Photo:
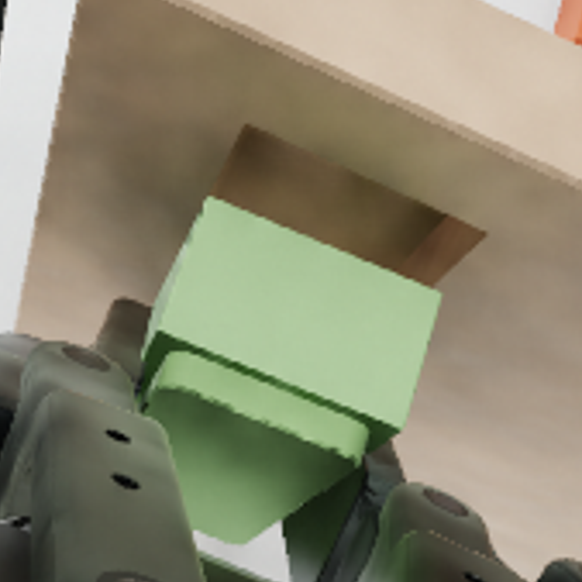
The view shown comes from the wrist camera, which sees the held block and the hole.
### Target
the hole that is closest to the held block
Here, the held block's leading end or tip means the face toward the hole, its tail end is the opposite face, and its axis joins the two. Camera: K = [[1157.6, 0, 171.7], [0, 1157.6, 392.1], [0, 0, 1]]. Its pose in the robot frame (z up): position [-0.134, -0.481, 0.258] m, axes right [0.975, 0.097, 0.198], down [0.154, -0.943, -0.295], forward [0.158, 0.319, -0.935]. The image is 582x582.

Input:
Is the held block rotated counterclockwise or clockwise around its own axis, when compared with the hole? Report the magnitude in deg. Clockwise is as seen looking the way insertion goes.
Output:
0 degrees
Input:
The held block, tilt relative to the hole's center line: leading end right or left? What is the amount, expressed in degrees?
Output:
Left, 2 degrees
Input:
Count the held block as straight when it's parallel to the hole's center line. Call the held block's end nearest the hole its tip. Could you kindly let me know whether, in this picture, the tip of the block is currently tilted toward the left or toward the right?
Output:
The tip is tilted toward the left.
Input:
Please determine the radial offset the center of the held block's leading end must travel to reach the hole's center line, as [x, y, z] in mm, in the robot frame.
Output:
[1.4, -0.4, 3.1]
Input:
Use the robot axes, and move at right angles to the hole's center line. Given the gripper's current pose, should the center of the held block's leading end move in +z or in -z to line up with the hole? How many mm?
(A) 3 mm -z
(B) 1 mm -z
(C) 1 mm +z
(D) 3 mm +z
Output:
D
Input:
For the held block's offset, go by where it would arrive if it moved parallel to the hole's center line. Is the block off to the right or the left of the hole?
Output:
It's off to the left.
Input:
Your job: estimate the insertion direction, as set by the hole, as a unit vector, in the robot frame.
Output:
[0.27, 0.96, 0.00]
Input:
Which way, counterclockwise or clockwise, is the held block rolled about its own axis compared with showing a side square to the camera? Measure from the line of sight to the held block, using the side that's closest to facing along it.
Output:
Clockwise
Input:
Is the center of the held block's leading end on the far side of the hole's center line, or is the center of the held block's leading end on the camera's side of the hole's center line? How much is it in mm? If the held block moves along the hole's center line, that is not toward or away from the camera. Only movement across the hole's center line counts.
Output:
Far side, 3 mm
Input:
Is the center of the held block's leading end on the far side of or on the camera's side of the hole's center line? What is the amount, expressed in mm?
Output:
Far side, 3 mm
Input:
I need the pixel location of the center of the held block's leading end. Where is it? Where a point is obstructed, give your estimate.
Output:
(257, 334)
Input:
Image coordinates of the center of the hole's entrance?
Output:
(291, 281)
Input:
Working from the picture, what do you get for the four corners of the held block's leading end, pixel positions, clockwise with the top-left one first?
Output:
(208, 194), (443, 293), (291, 431), (123, 363)
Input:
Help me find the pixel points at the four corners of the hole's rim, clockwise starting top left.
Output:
(245, 122), (489, 233), (322, 390), (150, 314)
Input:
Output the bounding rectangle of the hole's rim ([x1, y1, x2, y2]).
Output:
[150, 122, 489, 390]
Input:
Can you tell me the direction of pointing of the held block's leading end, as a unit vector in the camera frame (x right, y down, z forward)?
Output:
[0.32, -0.88, 0.35]
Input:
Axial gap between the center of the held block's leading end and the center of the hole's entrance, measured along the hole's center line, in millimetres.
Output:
9 mm
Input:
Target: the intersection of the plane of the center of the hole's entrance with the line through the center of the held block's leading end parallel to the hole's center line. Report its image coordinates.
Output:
(276, 285)
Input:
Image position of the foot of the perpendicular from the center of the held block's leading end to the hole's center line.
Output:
(271, 331)
